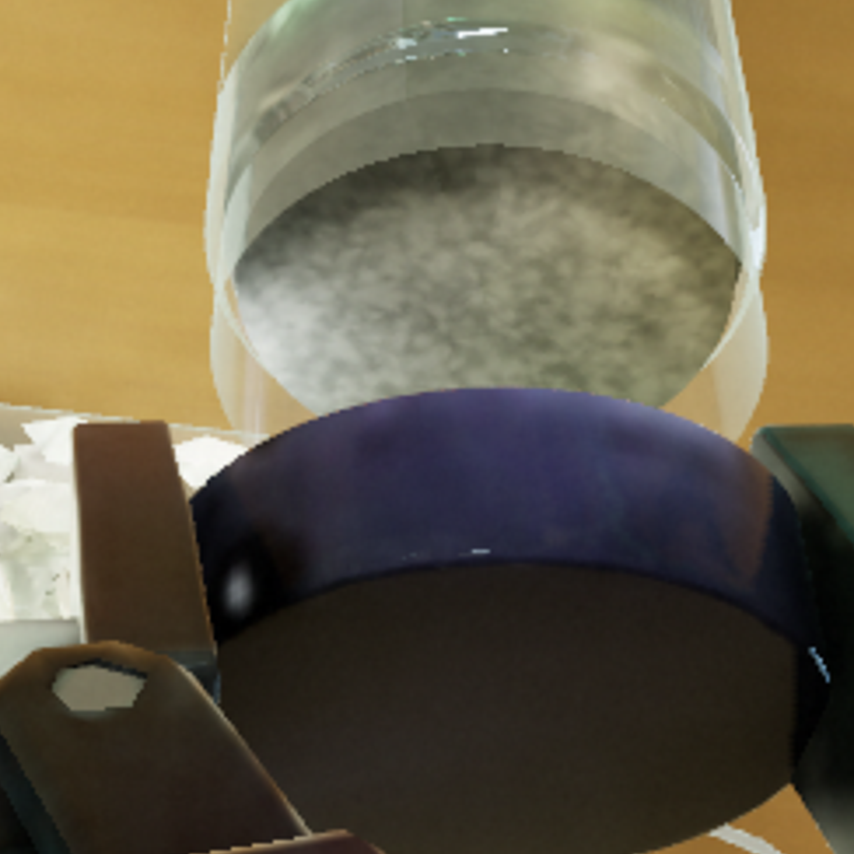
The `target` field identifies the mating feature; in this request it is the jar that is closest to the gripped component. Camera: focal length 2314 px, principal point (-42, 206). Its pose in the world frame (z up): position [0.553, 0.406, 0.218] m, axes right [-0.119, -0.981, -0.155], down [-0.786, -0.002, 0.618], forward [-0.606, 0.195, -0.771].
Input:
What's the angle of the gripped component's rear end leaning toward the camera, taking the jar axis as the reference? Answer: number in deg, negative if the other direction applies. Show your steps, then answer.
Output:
If it were straight, the gripped component would be seen about 47° from end-on
It's seen about 58° from end-on
Its rear end leans 58 - 47 = 11° away from the camera, so its leading end points toward the camera
So: -11
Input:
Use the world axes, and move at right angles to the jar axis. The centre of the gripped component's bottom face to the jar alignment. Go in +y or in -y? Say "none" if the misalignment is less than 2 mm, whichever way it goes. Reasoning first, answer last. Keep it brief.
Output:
Move right ≈ 0.8 mm, along [0.04, -1.00, 0.00]
Move away from the camera ≈ -10.1 mm, along [-1.00, -0.04, 0.00]
y: 0.8 × -1.0 + -10.1 × -0.04 = -0.4 mm
So: none
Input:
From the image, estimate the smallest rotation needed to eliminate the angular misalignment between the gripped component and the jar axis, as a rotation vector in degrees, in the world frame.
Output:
[-4, 11, 0]
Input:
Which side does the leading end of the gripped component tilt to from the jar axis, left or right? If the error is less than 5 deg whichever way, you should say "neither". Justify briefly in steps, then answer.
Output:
Leading end at (476, 570)
10 mm back along its center line: (487, 695)
If it were straight, that would be at (478, 678)
The difference has a component of 8.6 px right
At about 15.02 px/mm, that's 8.6 / 15.02 = 0.6 mm
Its rear end leans asin(0.6 / 10) = 3° that way, so its leading end points left
So: neither
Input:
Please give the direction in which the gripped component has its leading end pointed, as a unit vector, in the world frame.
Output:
[0.19, 0.06, -0.98]
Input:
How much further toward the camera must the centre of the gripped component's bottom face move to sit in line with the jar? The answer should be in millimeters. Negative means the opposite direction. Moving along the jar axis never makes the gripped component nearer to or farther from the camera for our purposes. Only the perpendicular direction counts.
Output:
10.1
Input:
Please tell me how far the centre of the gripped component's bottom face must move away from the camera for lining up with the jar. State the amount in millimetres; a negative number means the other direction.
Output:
-10.1
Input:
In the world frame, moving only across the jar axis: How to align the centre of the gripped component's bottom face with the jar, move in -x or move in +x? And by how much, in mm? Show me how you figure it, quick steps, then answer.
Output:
Move right ≈ 0.8 mm, along [0.04, -1.00, 0.00]
Move away from the camera ≈ -10.1 mm, along [-1.00, -0.04, 0.00]
x: 0.8 × 0.04 + -10.1 × -1.0 = 10.1 mm
So: +x, 10.1 mm
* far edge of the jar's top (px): (484, 465)
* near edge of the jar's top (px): (475, 87)
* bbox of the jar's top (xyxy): [234, 89, 736, 463]
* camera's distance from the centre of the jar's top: 17.8 cm
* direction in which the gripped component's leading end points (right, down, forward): [0.07, -0.76, 0.65]
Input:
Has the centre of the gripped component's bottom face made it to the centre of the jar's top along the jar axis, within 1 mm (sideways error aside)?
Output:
no
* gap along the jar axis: 19.2 mm
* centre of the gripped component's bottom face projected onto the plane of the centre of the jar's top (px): (471, 387)
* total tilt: 12 deg
